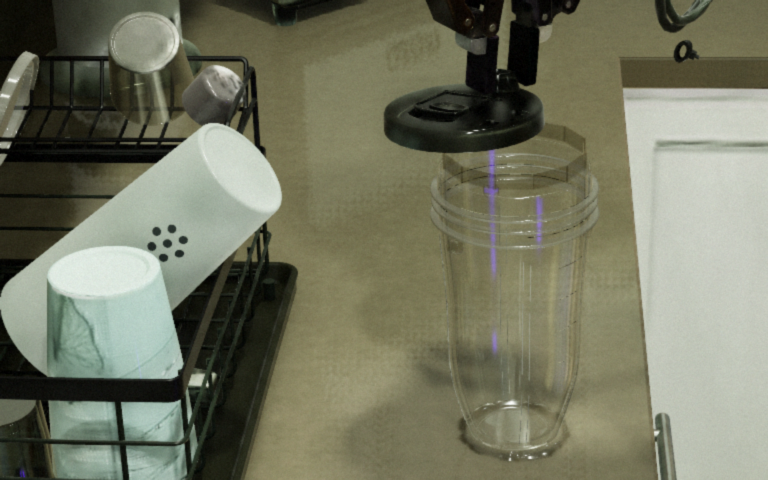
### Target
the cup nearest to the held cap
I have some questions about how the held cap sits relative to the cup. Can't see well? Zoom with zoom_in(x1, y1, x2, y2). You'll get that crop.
zoom_in(280, 0, 750, 470)
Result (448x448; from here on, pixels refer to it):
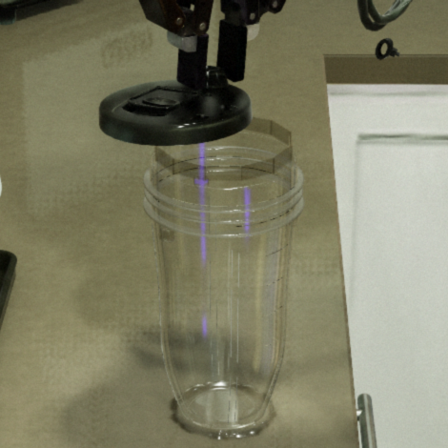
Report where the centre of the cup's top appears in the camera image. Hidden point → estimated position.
(223, 138)
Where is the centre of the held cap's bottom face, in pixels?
(175, 120)
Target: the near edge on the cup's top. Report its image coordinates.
(224, 166)
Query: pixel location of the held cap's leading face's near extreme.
(174, 146)
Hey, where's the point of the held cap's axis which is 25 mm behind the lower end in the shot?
(173, 83)
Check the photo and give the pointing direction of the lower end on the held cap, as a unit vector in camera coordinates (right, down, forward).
[0.06, 0.93, 0.37]
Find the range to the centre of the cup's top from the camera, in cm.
110.3 cm
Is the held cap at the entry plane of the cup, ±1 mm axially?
no
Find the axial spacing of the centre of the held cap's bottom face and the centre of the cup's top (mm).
9.9 mm
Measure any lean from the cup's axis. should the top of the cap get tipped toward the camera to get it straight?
yes
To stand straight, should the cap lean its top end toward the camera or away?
toward
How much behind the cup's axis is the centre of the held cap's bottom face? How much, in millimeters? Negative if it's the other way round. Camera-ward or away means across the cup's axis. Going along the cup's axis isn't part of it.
6.9
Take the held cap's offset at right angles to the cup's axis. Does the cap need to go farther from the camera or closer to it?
Closer to the camera, by 6.9 mm.
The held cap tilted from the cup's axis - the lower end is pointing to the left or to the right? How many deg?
right, 2°
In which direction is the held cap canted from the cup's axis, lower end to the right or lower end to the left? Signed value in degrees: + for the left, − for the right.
-2
